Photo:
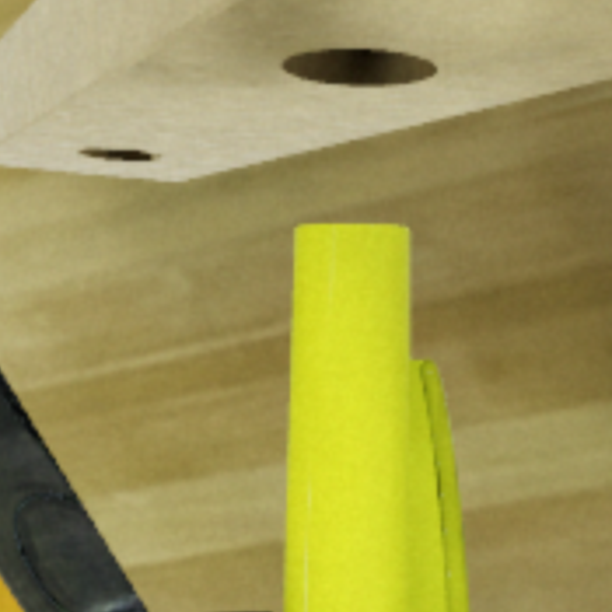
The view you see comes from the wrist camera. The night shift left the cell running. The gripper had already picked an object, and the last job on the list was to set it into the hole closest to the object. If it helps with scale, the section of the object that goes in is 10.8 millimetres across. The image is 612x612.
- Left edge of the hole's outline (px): (281, 66)
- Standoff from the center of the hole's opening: 1.38 cm

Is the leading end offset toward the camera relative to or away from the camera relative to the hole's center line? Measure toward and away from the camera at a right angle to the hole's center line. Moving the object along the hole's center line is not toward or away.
Away

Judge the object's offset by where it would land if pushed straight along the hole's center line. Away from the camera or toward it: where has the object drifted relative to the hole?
Away from it

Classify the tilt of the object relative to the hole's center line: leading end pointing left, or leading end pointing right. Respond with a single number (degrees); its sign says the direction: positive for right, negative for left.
-1.4
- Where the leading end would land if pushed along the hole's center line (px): (357, 81)
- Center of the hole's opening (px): (359, 69)
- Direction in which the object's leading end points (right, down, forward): [0.00, -0.99, 0.13]
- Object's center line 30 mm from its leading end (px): (350, 564)
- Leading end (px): (352, 226)
